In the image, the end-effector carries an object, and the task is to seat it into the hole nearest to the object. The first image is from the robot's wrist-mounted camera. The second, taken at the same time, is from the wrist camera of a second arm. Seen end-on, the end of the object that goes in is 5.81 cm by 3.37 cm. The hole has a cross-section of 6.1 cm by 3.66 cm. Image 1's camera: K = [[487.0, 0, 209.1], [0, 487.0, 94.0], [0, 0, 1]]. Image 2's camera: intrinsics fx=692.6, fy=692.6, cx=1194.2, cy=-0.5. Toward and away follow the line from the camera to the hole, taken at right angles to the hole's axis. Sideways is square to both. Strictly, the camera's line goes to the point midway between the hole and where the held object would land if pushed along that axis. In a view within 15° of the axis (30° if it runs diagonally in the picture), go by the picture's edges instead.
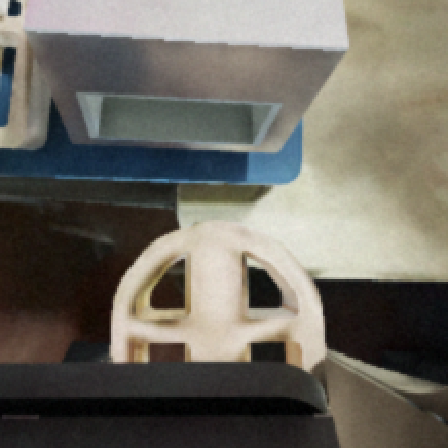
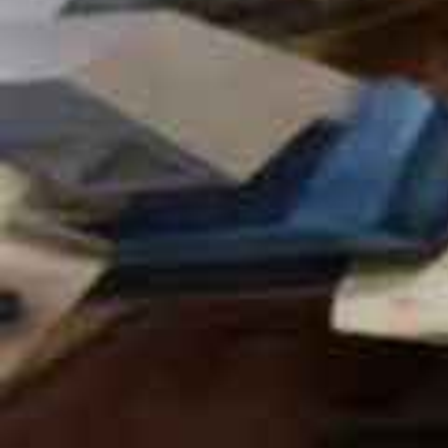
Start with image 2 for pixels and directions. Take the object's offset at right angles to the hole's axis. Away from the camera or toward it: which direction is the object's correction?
Away from the camera.
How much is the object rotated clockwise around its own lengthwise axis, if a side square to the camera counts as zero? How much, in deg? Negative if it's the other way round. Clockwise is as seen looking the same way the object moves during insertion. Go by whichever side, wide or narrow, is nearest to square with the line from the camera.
+23.4
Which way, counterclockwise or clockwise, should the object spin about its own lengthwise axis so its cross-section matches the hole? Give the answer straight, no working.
Clockwise
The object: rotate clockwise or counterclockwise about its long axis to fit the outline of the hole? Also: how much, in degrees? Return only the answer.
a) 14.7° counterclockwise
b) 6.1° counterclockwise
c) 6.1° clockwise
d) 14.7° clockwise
c
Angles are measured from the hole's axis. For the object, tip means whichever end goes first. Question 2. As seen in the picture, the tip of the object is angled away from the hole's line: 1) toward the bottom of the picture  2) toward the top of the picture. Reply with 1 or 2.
2
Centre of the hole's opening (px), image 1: x=178, y=122
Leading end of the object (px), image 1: x=215, y=225
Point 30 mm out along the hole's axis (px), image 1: x=174, y=205
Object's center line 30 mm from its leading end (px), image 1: x=216, y=326
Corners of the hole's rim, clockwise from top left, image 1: x=85, y=95, x=273, y=105, x=252, y=143, x=97, y=136
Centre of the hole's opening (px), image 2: x=96, y=159
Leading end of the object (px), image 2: x=35, y=222
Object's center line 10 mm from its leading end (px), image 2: x=13, y=244
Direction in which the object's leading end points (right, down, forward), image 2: [-0.11, -0.75, 0.66]
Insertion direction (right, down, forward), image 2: [-0.07, -0.67, 0.74]
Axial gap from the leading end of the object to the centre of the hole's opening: 36.4 mm
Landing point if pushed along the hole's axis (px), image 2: x=122, y=155
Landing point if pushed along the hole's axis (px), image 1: x=216, y=122
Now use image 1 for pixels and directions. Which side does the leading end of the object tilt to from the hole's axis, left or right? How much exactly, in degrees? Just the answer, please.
Left, 1.3°
